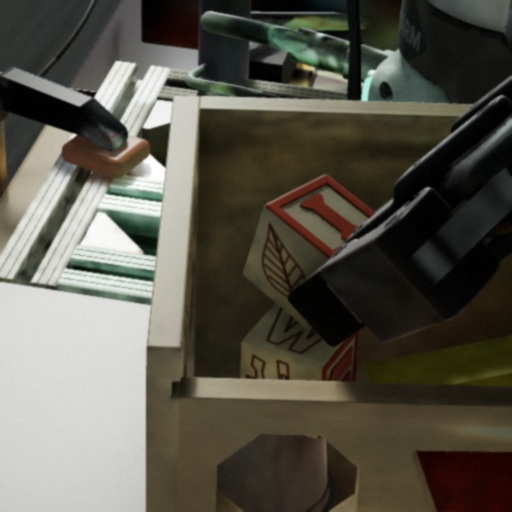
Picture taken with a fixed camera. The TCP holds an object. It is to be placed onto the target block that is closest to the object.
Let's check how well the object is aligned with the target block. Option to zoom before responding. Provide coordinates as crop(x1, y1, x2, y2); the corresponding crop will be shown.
crop(120, 120, 420, 420)
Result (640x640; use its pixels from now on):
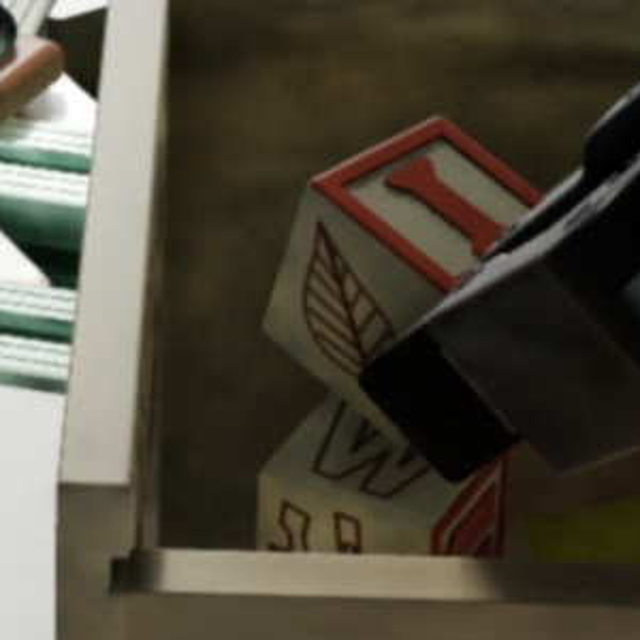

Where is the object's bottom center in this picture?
(395, 352)

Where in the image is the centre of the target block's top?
(387, 448)

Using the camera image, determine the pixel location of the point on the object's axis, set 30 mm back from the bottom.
(447, 204)

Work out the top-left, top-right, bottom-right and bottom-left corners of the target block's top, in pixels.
(342, 370), (518, 427), (436, 530), (254, 469)

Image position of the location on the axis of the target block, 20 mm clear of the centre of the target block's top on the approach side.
(394, 340)

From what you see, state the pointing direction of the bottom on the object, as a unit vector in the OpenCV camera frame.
[-0.23, 0.73, 0.65]

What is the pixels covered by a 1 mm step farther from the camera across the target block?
3.8

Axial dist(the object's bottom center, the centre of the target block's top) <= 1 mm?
No

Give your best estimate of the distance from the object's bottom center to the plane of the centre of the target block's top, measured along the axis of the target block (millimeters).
18 mm

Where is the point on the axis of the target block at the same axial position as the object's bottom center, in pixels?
(393, 351)

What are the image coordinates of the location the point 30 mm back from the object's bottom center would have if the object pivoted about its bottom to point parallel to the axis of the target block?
(406, 183)

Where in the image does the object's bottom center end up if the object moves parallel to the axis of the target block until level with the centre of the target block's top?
(389, 449)

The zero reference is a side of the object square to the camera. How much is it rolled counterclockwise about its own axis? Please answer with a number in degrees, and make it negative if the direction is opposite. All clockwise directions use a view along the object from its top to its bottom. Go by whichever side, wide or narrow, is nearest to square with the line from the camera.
-29.6

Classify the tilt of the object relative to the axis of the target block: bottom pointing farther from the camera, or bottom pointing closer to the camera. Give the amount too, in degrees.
Farther, 7.1°

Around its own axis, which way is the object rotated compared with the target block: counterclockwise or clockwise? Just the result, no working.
Clockwise

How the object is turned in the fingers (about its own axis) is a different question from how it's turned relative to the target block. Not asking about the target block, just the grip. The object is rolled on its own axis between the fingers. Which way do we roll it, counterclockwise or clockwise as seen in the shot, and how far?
Counterclockwise, 11.5°

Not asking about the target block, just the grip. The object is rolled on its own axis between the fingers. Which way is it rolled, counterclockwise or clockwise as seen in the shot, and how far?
Clockwise, 11.5°
